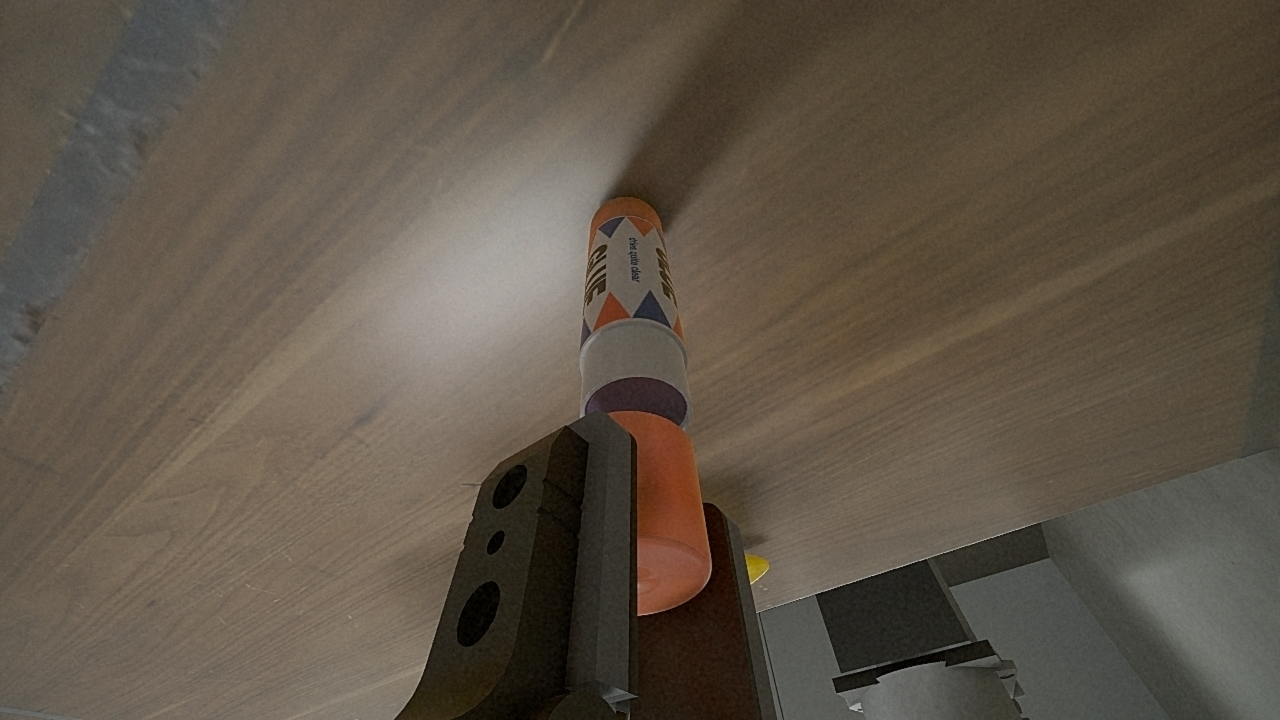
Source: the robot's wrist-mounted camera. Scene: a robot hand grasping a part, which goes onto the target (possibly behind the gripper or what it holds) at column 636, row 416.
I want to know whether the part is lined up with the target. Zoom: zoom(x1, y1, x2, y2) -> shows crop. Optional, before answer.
zoom(440, 320, 700, 580)
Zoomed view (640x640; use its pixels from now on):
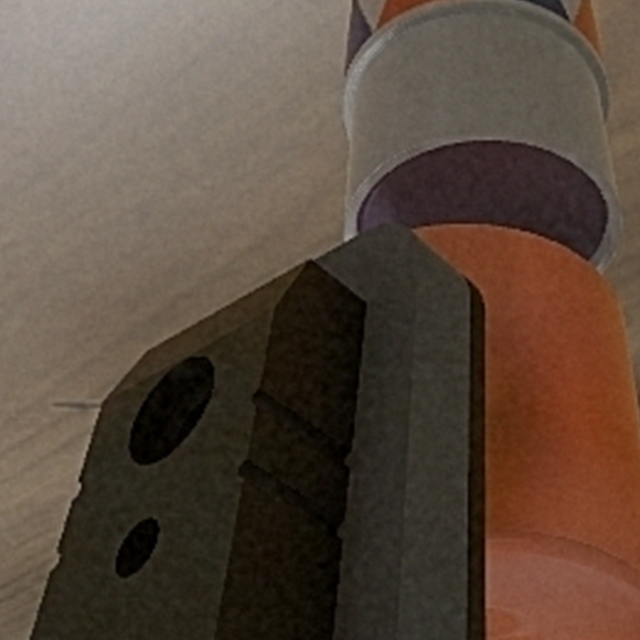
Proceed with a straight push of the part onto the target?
No. Move the part 2.5 mm right. Then push it straight on.
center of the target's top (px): (483, 237)
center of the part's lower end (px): (458, 343)
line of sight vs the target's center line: 46.7°
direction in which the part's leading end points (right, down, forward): [-0.05, -0.61, 0.79]
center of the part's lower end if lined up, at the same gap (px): (489, 339)
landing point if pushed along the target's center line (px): (455, 239)
